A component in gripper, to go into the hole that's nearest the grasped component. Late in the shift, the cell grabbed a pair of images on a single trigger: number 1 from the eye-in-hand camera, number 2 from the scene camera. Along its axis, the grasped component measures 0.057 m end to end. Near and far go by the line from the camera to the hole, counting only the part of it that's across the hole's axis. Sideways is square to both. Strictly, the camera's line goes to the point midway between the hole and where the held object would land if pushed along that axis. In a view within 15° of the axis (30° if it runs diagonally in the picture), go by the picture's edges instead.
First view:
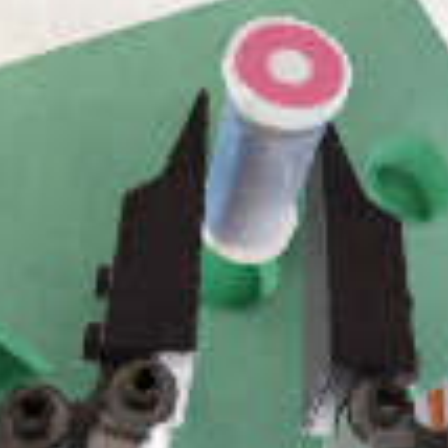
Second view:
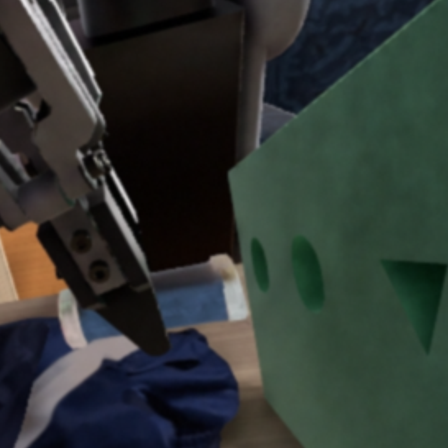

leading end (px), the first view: [243, 220]
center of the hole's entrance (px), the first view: [227, 259]
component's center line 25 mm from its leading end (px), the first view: [264, 159]
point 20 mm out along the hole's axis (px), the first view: [240, 230]
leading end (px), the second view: [237, 285]
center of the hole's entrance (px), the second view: [306, 273]
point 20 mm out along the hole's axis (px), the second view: [234, 280]
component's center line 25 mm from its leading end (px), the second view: [157, 300]
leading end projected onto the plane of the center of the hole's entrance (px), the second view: [305, 278]
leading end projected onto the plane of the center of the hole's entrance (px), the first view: [230, 249]

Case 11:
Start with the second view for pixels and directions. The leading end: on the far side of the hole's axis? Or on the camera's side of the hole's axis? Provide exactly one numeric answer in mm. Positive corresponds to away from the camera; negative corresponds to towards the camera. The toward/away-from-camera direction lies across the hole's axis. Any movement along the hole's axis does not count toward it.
+1.9

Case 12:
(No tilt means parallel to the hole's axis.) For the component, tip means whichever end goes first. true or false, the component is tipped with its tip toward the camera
true

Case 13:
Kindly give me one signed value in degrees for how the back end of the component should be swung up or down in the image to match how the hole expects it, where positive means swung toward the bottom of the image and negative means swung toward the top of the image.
-6°

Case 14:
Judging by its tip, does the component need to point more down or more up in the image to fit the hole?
down
